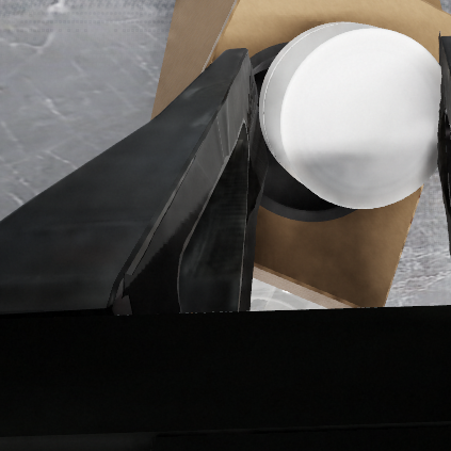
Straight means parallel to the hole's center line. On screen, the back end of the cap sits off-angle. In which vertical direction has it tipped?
Down
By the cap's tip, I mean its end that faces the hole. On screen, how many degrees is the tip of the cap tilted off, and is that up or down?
23°, up
